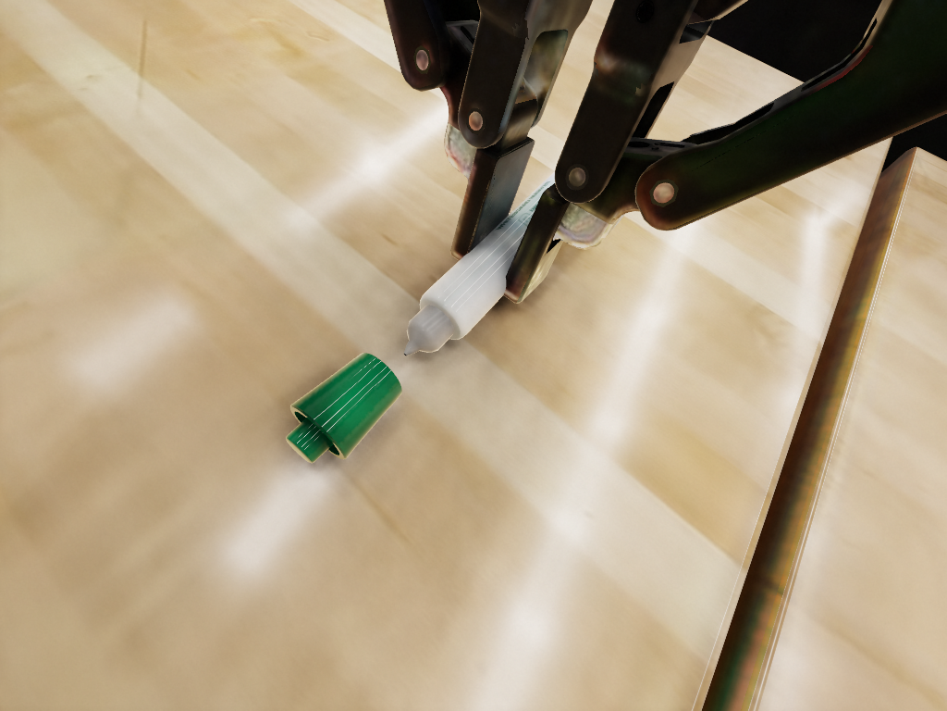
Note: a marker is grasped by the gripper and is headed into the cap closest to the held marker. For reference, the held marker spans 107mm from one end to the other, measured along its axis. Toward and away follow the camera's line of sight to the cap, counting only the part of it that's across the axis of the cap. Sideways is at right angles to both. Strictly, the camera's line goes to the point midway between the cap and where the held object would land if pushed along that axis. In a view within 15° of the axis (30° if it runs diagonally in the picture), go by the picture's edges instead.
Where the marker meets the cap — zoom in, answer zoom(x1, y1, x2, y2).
zoom(320, 270, 510, 460)
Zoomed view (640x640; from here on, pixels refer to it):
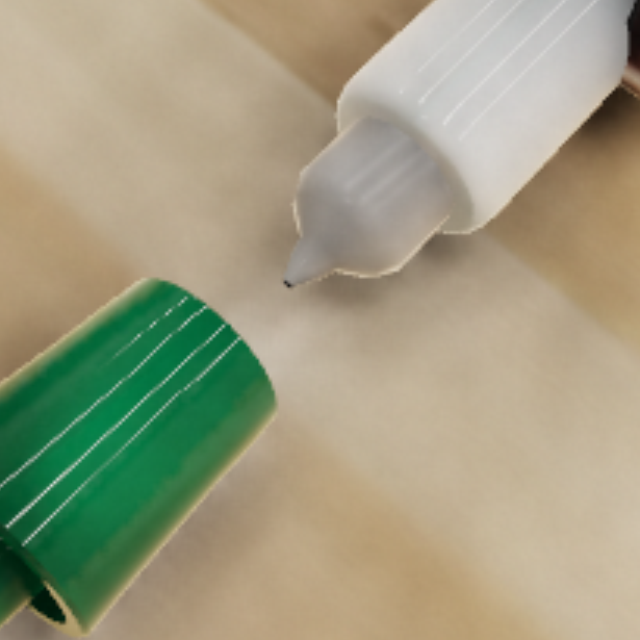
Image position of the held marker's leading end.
x=287, y=284
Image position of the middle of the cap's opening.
x=207, y=350
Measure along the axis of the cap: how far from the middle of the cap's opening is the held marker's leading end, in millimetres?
10 mm
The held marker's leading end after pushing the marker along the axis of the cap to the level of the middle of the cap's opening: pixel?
x=206, y=359
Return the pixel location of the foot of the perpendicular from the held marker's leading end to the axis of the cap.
x=289, y=274
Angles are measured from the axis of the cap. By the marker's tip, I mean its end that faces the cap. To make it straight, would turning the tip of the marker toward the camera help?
Yes
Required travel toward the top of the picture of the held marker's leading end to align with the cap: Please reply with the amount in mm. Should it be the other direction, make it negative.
0
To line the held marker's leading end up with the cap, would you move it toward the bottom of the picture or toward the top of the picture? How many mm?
0 mm
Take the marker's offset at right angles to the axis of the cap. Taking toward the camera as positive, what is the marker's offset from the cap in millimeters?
-2 mm
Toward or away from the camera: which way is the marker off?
Away from the camera
